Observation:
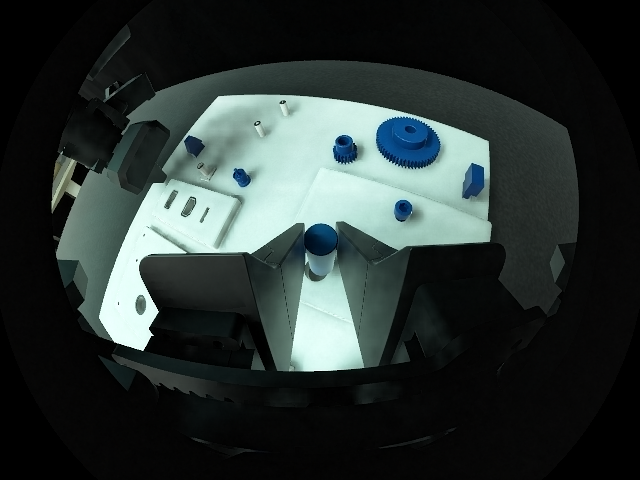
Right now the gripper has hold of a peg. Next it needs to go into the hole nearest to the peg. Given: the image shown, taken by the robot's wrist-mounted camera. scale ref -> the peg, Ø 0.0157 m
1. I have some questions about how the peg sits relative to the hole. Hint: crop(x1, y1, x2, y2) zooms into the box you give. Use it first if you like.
crop(270, 210, 370, 310)
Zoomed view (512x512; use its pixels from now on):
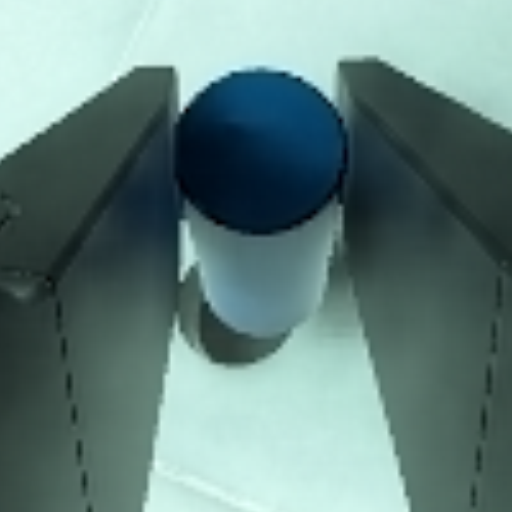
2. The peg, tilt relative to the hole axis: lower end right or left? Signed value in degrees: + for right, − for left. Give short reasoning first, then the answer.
Lower end at (264, 277)
30 mm back along its center line: (261, 210)
If it were straight, that would be at (218, 213)
The difference has a component of 43.2 px right
At about 9.48 px/mm, that's 43.2 / 9.48 = 4.6 mm
Its top leans asin(4.6 / 30) = 9° that way, so its lower end points left
=> -9
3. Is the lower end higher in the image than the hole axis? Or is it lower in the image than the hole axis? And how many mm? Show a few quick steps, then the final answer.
Lower end at (264, 277), hole at (236, 304)
Gap along the axis ≈ 7.9 mm
Pushed straight in, it lands at (273, 290)
Its miss has a component of 13.1 px up in the image
Scale that way ≈ 7.21 px/mm
Offset = 13.1 / 7.21 = 1.8 mm
=> higher, 1.8 mm
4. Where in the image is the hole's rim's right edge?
(298, 302)
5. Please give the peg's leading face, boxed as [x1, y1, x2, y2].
[203, 218, 324, 337]
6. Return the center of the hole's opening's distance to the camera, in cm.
15.7 cm
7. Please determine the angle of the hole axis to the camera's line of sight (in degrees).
16°
